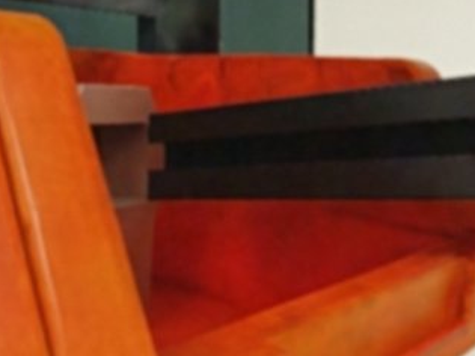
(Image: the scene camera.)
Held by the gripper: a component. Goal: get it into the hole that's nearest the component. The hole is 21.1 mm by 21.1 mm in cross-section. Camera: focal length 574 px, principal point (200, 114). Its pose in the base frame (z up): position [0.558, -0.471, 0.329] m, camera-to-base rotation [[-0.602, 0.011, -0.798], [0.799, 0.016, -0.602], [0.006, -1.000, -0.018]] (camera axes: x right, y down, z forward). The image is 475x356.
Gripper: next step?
Swing the component's back end 6 degrees down in the image, pivoting on its leading end. Roll it 7 degrees counterclockwise, as seen from its back end. Move the component 2.8 mm down in the image and 4.0 mm towards the camera. Then guide it straight in.

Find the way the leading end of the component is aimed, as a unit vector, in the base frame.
[0.01, -0.99, -0.11]

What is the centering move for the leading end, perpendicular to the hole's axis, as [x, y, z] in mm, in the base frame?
[4.4, 0.0, -2.2]

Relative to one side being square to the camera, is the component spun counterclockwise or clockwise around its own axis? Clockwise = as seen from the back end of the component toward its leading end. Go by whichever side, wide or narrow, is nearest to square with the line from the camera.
Clockwise

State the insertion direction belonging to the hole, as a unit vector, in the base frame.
[0.00, -1.00, 0.00]

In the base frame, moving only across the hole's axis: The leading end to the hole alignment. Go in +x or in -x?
+x
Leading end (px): (175, 159)
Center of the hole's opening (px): (118, 165)
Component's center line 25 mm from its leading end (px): (265, 154)
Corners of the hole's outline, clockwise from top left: (86, 124), (147, 122), (146, 202), (85, 213)
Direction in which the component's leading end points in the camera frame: [-0.80, 0.09, 0.59]
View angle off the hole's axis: 45 degrees
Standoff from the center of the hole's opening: 14.8 mm
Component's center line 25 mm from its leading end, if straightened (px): (265, 166)
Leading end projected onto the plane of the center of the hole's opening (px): (130, 155)
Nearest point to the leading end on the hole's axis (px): (163, 169)
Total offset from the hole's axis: 4.9 mm
